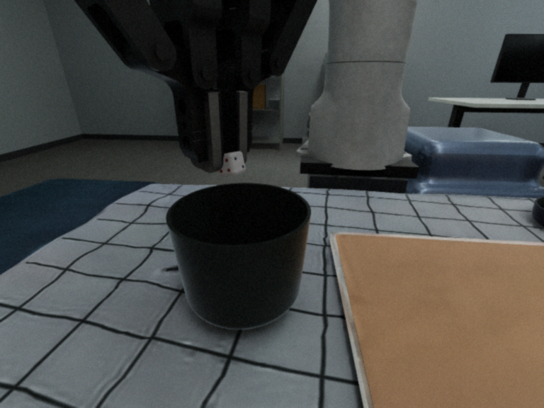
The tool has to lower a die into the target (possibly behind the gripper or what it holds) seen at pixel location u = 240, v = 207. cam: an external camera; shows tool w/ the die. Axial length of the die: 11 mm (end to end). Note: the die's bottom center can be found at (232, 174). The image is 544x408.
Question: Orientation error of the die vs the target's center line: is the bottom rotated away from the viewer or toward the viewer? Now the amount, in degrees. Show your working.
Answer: If it were straight, the die would be seen about 71° from end-on
It's seen about 84° from end-on
Its back end leans 84 - 71 = 13° away from the viewer, so its bottom points toward the viewer
Answer: toward, 13°
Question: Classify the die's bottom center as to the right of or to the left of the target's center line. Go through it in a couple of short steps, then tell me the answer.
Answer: Bottom at (232, 174), target at (240, 207)
Gap along the axis ≈ 17.6 mm
Pushed straight in, it lands at (234, 205)
Its miss has a component of 5.6 px to the left
Scale that way ≈ 1.86 px/mm
Offset = 5.6 / 1.86 = 3.0 mm
Answer: left
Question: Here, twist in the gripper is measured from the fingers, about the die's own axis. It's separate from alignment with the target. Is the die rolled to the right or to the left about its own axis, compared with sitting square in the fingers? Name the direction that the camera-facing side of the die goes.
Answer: right
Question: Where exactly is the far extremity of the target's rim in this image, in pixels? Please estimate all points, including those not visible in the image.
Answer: (238, 184)
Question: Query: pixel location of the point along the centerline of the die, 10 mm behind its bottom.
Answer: (228, 155)
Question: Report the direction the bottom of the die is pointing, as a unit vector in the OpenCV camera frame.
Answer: [0.18, 0.96, 0.24]
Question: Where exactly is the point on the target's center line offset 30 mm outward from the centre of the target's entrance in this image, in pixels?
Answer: (237, 152)
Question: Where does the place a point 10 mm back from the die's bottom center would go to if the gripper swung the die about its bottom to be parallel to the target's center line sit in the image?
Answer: (231, 155)
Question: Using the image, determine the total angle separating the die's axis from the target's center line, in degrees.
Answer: 15°
